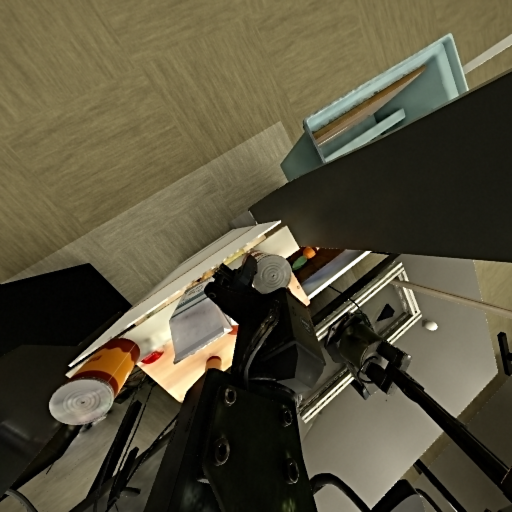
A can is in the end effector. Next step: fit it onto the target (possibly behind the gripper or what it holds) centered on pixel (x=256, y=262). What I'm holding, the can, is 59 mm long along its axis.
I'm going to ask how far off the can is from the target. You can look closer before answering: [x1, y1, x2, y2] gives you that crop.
[170, 190, 360, 380]
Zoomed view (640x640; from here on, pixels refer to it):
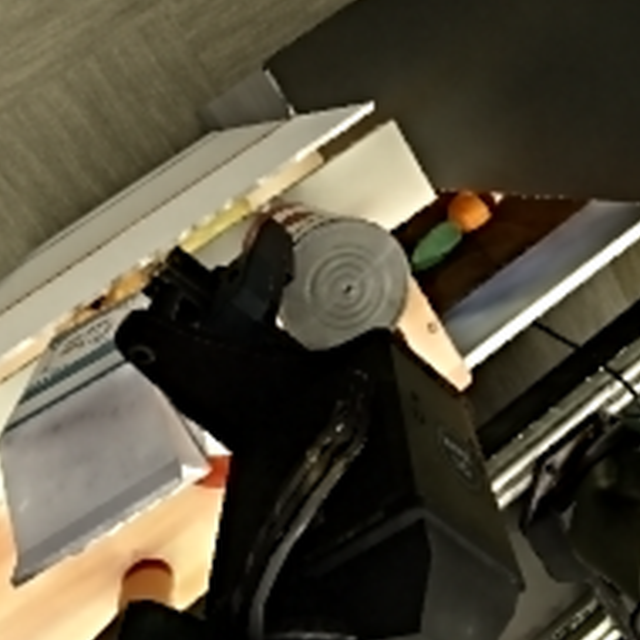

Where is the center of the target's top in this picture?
[292, 245]

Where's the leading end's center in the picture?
[292, 253]

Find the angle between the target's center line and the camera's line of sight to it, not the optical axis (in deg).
18.3

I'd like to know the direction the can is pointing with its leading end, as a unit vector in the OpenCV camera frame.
[-0.26, -0.12, 0.96]

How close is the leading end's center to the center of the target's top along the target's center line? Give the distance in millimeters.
Hard to tell at this size: about 0 to 13 mm. A closer look would settle it.

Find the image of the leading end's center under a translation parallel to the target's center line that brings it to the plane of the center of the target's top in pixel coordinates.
[291, 253]

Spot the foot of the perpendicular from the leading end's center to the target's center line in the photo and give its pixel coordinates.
[292, 245]

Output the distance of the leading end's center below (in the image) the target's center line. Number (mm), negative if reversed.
3.3

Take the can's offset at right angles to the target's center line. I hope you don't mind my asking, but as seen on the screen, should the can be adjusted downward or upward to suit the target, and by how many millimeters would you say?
Upward, 3.3 mm

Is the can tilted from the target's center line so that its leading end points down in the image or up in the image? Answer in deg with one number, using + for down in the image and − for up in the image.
0.9
